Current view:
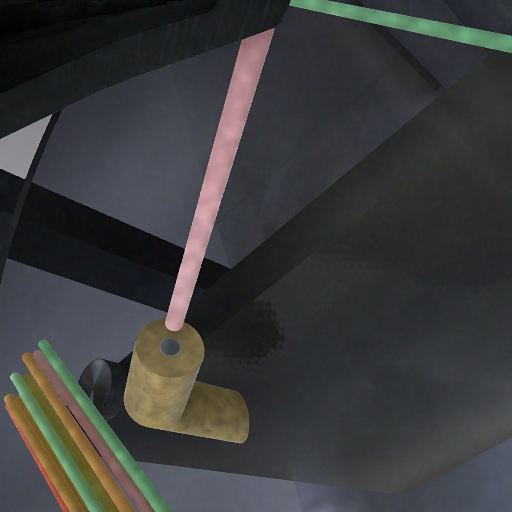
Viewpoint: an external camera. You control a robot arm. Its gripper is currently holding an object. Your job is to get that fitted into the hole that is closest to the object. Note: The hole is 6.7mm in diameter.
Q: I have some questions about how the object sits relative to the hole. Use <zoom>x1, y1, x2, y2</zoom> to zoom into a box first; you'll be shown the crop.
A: <zoom>120, 260, 220, 360</zoom>
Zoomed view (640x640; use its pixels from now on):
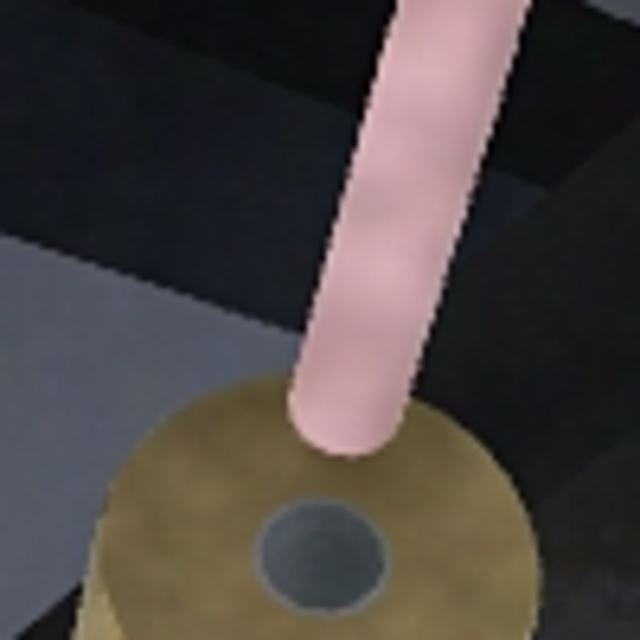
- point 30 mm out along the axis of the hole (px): [414, 239]
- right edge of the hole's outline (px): [382, 573]
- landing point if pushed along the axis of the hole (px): [315, 513]
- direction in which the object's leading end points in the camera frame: [-0.25, 0.62, 0.75]
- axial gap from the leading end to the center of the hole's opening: 11 mm
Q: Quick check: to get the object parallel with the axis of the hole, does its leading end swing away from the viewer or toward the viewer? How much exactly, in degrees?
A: 0°
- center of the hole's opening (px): [322, 557]
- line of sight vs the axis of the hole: 32°
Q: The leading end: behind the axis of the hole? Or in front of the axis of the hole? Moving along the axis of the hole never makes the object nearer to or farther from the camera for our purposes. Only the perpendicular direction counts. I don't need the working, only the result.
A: behind
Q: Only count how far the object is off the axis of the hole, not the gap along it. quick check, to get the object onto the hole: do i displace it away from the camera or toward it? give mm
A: toward the camera, 3 mm
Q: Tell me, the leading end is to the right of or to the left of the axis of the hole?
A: left
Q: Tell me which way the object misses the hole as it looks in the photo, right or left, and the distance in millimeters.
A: Left, 1 millimeter
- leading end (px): [345, 407]
